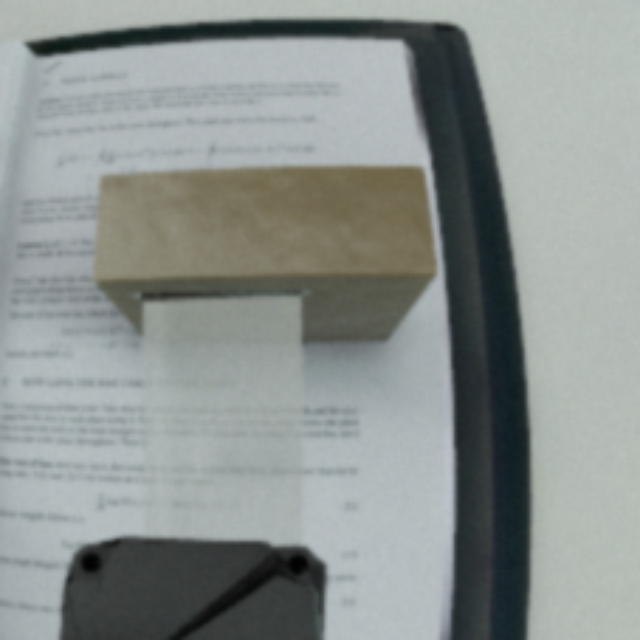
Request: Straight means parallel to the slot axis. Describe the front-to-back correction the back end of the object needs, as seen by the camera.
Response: Leaning toward the camera
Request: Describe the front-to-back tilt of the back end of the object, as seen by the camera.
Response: Leaning away from the camera
